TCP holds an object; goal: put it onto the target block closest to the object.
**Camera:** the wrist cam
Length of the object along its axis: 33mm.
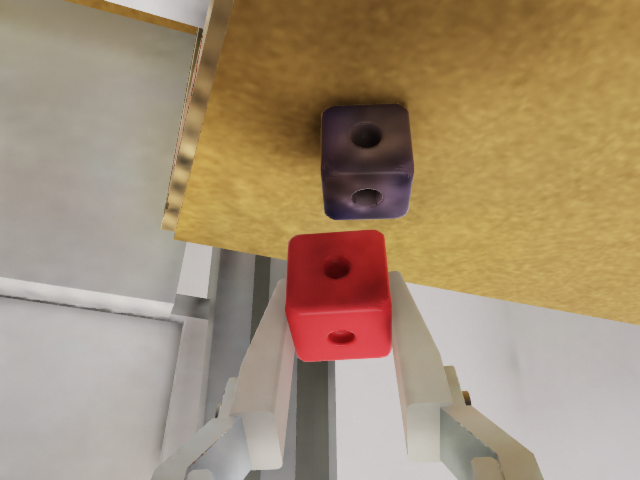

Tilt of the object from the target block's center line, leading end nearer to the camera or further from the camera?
Further

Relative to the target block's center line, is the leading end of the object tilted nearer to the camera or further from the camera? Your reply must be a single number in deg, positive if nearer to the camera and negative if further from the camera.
-10

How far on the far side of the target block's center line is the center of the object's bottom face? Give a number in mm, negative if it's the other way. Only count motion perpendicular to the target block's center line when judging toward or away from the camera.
+1

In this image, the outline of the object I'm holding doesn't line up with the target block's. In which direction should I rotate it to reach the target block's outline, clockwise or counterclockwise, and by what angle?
Clockwise, 2°.

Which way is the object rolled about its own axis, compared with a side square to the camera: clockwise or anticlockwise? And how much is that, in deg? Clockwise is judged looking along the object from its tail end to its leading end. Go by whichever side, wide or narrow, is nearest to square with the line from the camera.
Anticlockwise, 3 deg

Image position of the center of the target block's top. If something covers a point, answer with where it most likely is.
(367, 198)

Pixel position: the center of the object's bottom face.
(338, 258)

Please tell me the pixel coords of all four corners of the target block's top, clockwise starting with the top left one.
(322, 174), (413, 171), (406, 220), (326, 222)

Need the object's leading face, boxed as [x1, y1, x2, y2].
[288, 225, 383, 287]

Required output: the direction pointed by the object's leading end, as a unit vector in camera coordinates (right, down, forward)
[0.00, -0.76, 0.65]

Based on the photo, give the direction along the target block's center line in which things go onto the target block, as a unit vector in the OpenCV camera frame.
[0.00, -0.86, 0.50]

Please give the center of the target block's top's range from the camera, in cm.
21.3 cm

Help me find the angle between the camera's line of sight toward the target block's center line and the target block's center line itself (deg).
56 deg

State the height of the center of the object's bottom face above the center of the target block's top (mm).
25 mm

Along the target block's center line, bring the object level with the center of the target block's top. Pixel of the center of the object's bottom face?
(337, 202)
